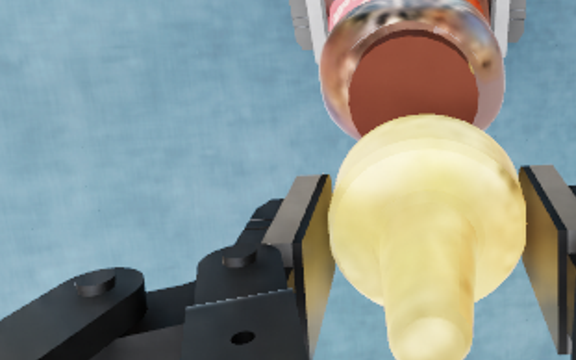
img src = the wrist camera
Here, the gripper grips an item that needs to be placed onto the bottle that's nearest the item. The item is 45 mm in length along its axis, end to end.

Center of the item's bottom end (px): (426, 199)
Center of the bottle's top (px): (413, 100)
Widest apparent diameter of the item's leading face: 184 px
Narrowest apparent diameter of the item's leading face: 166 px
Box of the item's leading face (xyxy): [334, 112, 519, 278]
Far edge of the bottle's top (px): (417, 160)
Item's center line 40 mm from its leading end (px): (431, 315)
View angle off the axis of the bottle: 19°
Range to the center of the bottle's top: 18.6 cm
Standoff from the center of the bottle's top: 40.3 mm
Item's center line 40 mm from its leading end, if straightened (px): (435, 310)
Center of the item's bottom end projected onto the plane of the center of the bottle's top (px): (422, 132)
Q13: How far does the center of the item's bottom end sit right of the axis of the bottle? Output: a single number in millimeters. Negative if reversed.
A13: 1.8
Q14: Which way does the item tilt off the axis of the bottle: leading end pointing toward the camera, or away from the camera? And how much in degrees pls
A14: Toward, 1°
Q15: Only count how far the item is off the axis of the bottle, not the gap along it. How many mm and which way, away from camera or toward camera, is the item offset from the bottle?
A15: 9.9 mm away from the camera.
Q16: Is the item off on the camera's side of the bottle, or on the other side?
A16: the other side
